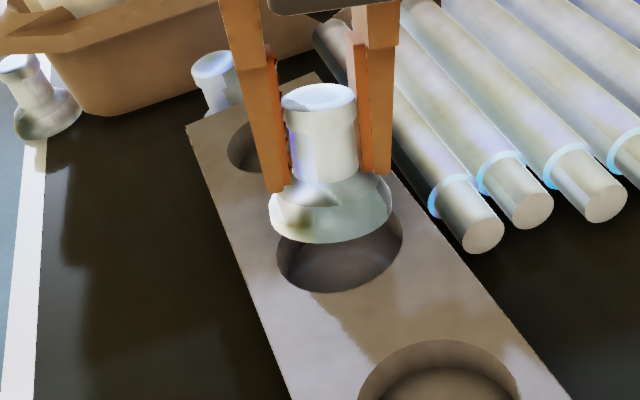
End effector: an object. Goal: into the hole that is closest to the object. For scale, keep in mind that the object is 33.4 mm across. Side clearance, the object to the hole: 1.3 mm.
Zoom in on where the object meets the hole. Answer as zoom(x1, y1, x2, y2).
zoom(240, 60, 520, 340)
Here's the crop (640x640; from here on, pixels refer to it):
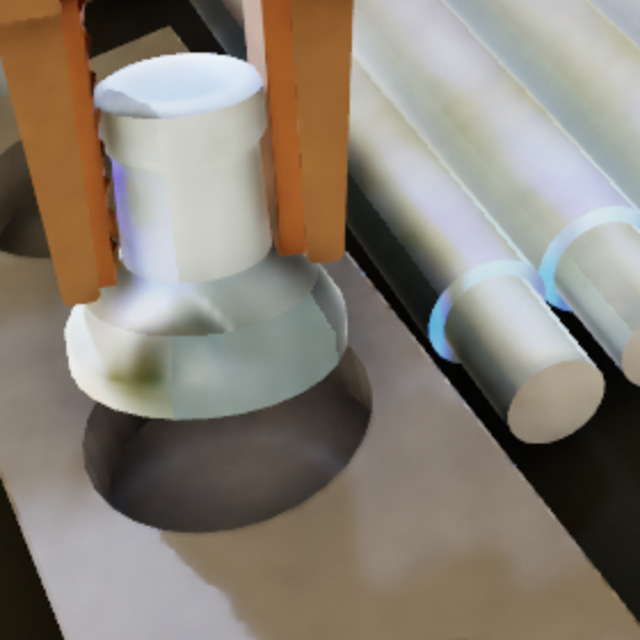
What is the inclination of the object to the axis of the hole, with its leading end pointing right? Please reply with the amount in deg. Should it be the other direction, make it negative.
-10
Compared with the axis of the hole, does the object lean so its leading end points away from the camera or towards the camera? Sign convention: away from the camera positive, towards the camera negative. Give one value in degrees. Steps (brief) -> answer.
If it were straight, the object would be seen about 49° from end-on
It's seen about 61° from end-on
Its rear end leans 61 - 49 = 12° away from the camera, so its leading end points towards the camera
Answer: -12
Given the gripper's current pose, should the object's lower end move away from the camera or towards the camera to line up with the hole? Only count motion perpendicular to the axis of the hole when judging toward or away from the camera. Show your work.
Leading end at (207,345), hole at (225,417)
Gap along the axis ≈ 7.7 mm
Pushed straight in, it lands at (222,389)
Its miss has a component of 26.7 px away from the camera
Scale that way ≈ 5.62 px/mm
Offset = 26.7 / 5.62 = 4.8 mm
Answer: Towards
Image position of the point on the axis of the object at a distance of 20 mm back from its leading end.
(190,193)
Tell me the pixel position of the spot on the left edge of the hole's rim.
(84,464)
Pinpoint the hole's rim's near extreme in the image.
(260,522)
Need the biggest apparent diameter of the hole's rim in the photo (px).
298
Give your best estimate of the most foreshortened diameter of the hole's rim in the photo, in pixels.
207
